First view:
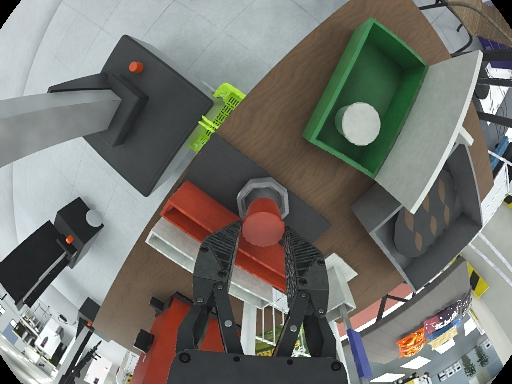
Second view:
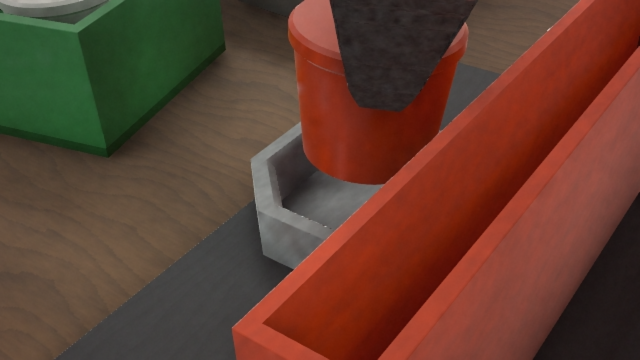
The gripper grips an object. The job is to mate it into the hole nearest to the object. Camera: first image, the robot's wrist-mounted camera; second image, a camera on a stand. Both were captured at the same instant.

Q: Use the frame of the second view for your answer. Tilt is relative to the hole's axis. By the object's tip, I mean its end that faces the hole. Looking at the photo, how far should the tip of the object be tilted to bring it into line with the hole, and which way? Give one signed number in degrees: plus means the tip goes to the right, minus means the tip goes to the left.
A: 4°
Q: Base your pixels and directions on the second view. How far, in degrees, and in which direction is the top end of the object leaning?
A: 4° to the right
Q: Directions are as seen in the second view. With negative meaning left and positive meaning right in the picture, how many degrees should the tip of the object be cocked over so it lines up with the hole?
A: 4°
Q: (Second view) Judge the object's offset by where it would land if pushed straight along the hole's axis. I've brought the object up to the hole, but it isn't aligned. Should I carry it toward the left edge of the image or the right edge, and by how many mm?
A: The left edge, 1.7 mm
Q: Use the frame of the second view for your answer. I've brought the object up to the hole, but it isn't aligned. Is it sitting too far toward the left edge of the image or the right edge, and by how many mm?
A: The right edge, 1.7 mm
